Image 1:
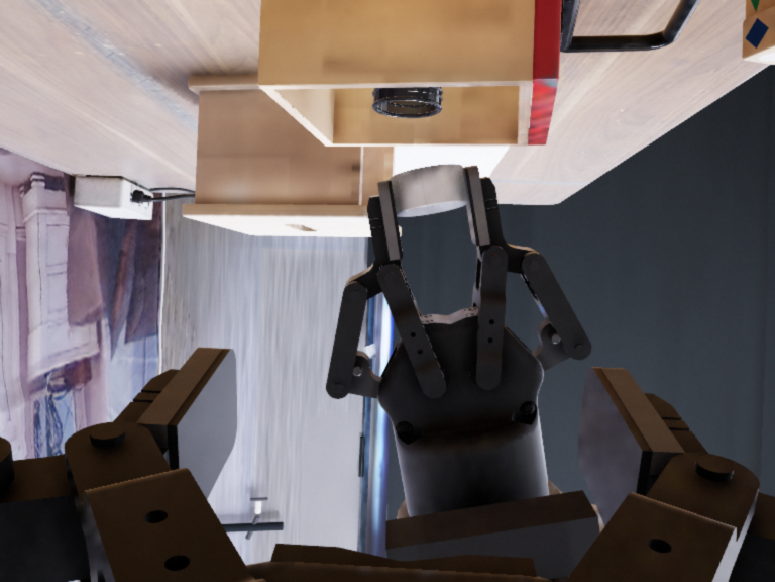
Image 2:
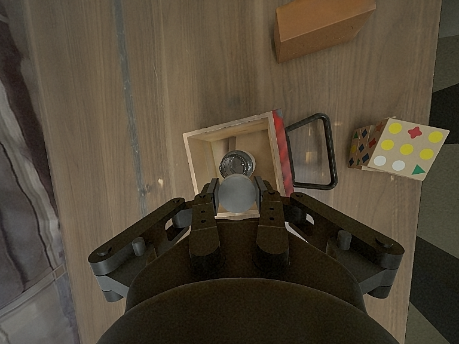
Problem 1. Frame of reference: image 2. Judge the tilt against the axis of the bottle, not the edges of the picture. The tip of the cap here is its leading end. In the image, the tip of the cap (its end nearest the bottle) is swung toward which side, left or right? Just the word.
left
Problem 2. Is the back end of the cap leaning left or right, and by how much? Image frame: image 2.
Right, 11°
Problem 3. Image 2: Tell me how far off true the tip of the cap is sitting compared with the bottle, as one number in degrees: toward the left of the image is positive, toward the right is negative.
11°
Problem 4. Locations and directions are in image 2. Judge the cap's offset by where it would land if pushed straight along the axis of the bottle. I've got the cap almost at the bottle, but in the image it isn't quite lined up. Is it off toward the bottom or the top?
bottom
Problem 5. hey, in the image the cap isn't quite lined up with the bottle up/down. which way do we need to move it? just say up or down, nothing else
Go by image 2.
up
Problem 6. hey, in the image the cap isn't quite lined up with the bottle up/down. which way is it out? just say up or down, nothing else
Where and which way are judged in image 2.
down
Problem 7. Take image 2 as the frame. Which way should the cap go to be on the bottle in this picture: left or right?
left
